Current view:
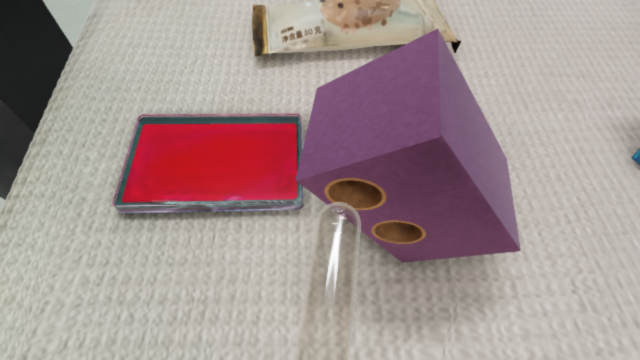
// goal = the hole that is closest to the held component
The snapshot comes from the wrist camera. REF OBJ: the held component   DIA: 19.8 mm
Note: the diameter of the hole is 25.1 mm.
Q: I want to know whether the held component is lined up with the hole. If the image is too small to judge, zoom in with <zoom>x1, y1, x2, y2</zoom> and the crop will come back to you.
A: <zoom>220, 130, 450, 360</zoom>
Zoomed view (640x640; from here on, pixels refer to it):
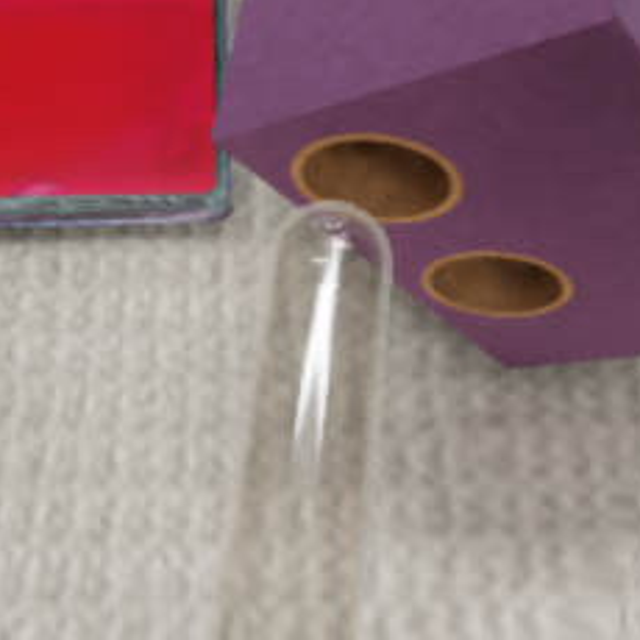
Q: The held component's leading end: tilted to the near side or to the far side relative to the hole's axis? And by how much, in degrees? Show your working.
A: Leading end at (336, 209)
50 mm back along its center line: (297, 523)
If it were straight, that would be at (290, 522)
The difference has a component of 0.4 px to the near side
At about 1.48 px/mm, that's 0.4 / 1.48 = 0.3 mm
Its back end leans asin(0.3 / 50) = 0° that way
=> 0 deg
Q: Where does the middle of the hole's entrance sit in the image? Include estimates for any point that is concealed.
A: (375, 181)
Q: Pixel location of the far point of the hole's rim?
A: (369, 216)
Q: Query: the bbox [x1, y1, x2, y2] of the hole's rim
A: [301, 140, 451, 218]
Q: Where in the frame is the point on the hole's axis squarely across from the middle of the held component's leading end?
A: (372, 209)
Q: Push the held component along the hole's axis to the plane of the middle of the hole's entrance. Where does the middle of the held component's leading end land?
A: (340, 181)
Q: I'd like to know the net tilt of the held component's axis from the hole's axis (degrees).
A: 1 deg
